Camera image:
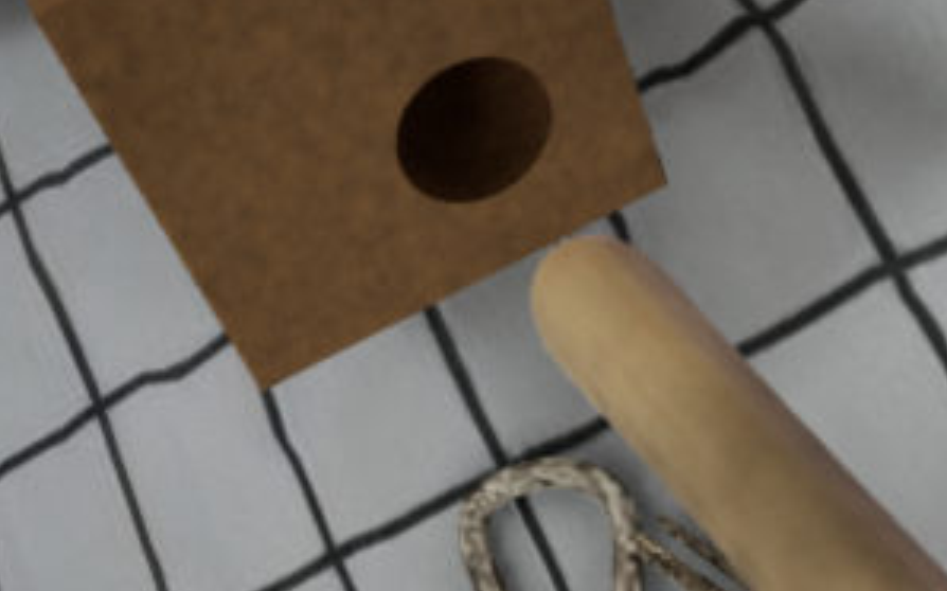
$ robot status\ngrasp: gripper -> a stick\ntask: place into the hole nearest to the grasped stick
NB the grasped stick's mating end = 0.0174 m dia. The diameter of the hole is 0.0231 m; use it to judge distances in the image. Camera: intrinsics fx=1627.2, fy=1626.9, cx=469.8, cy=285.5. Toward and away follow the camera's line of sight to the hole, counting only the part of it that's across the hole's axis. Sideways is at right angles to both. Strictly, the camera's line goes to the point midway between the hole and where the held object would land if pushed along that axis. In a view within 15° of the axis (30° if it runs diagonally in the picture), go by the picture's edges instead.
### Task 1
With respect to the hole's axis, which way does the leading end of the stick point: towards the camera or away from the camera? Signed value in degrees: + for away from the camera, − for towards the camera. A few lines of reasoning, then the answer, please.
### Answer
If it were straight, the stick would be seen about 42° from end-on
It's seen about 42° from end-on
Its tail end leans 42 - 42 = 0°
So: 0
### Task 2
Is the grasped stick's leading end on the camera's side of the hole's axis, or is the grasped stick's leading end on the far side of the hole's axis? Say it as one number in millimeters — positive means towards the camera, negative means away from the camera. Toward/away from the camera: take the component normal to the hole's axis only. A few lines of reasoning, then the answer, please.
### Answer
Leading end at (575, 276), hole at (475, 131)
Gap along the axis ≈ 30.1 mm
Pushed straight in, it lands at (493, 159)
Its miss has a component of 32.9 px away from the camera
Scale that way ≈ 5.71 px/mm
Offset = 32.9 / 5.71 = 5.8 mm
So: -5.8
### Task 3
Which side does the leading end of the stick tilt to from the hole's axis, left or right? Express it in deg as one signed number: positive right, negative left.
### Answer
-5
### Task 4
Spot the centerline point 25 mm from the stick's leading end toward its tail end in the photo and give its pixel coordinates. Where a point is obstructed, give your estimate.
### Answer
(670, 384)
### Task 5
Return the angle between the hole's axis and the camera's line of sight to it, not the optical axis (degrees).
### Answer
36°
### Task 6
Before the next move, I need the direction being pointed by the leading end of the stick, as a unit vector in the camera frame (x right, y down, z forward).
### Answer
[-0.39, -0.50, 0.77]
